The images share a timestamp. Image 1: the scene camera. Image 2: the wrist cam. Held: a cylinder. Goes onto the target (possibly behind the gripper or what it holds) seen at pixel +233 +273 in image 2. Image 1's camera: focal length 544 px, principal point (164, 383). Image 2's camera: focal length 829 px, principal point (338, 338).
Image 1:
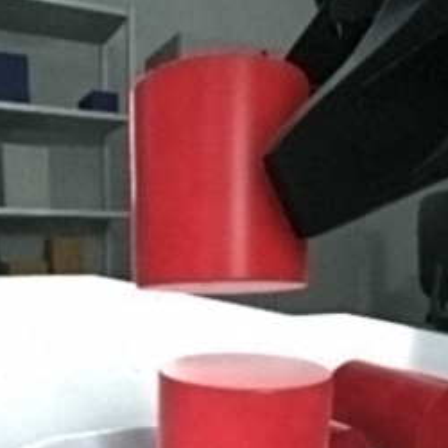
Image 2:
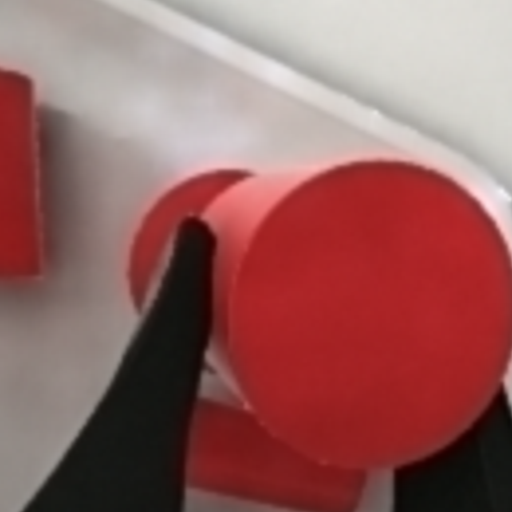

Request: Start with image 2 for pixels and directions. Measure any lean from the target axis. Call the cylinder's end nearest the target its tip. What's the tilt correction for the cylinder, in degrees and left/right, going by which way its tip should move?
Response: 6° right

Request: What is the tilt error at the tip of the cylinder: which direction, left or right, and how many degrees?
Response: Left, 6°

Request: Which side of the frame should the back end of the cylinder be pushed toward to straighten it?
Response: Left

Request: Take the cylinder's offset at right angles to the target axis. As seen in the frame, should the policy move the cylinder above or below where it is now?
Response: Above

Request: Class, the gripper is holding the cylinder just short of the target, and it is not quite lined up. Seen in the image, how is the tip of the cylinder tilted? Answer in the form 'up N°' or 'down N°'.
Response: up 5°

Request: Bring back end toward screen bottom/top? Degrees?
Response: Toward screen top, 5°

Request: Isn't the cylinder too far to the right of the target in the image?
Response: Yes

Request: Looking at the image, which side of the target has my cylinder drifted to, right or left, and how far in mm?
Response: Right, 10 mm

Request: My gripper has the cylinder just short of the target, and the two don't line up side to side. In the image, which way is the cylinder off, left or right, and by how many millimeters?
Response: Right, 10 mm
